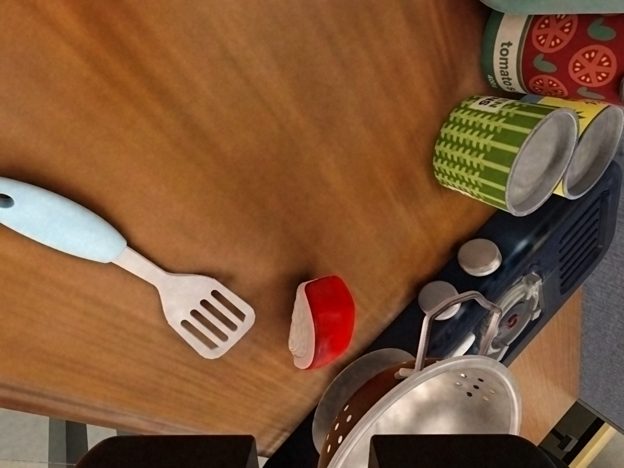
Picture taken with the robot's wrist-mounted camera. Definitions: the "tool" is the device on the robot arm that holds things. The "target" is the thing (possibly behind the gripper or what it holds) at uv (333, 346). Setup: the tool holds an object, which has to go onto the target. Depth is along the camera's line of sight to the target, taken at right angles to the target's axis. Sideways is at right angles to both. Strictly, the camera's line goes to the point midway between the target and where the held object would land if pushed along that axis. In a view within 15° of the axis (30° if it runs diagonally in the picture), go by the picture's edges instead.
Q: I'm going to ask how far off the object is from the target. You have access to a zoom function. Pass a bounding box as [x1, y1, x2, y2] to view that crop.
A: [310, 258, 520, 468]
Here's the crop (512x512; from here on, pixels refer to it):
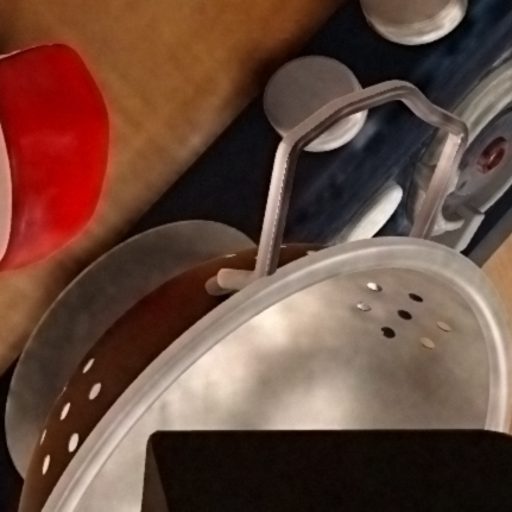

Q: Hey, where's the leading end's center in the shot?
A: [147, 362]

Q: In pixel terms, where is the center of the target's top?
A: [56, 215]

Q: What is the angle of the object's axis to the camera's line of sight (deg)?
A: 53°

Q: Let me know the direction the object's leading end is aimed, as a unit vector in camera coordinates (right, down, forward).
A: [-0.43, -0.26, 0.86]

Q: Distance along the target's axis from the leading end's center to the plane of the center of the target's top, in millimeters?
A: 39 mm

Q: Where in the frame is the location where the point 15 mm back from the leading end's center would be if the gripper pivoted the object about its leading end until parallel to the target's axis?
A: [202, 429]

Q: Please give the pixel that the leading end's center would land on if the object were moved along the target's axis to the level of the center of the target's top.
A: [35, 224]

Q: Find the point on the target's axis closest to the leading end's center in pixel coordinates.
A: [171, 349]

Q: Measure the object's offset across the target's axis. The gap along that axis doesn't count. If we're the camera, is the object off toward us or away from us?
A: toward us

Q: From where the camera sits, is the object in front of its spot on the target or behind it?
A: in front

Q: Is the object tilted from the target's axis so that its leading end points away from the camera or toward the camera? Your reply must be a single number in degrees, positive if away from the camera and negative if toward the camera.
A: 13

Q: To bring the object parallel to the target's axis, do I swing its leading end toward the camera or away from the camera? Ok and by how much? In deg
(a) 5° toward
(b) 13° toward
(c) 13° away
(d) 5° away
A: b
